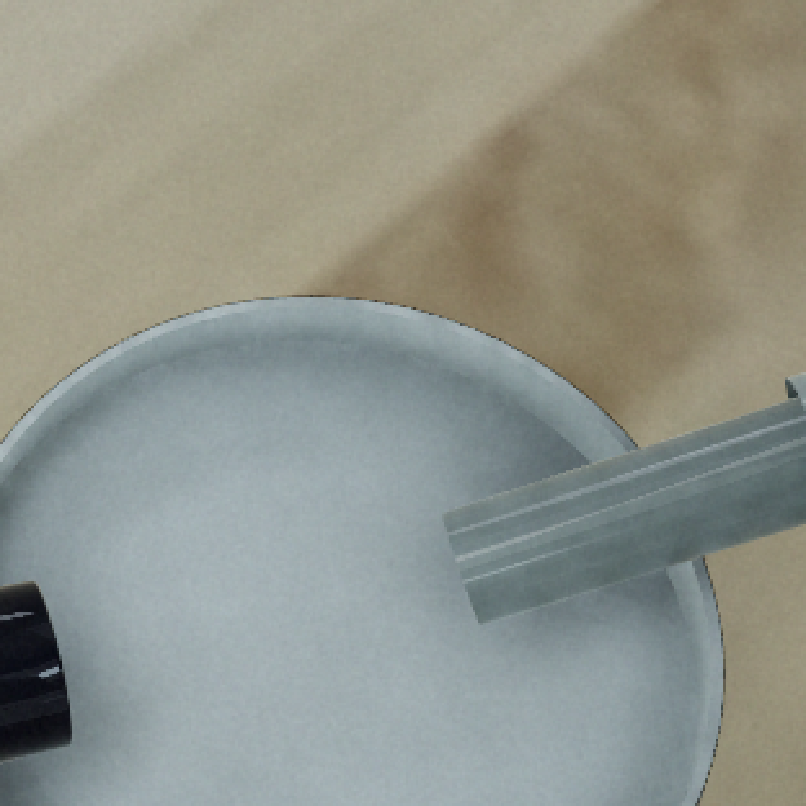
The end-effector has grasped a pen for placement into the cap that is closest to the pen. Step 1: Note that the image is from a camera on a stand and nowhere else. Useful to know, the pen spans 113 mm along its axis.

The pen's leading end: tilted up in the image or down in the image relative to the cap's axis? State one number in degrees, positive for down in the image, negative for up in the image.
5

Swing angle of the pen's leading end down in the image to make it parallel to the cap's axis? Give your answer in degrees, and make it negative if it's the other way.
-5

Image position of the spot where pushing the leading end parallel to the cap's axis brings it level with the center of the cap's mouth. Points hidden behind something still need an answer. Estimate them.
x=54, y=658

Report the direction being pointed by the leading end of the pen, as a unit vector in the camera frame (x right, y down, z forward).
[-0.92, 0.32, 0.23]

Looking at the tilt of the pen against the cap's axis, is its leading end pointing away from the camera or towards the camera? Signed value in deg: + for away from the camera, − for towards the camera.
17

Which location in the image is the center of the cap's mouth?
x=53, y=662

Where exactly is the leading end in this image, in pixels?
x=461, y=569

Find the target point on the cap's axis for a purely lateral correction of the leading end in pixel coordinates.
x=457, y=573

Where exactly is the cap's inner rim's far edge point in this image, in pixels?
x=47, y=663

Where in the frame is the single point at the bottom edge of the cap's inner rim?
x=68, y=730

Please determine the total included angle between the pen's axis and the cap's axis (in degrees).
18°
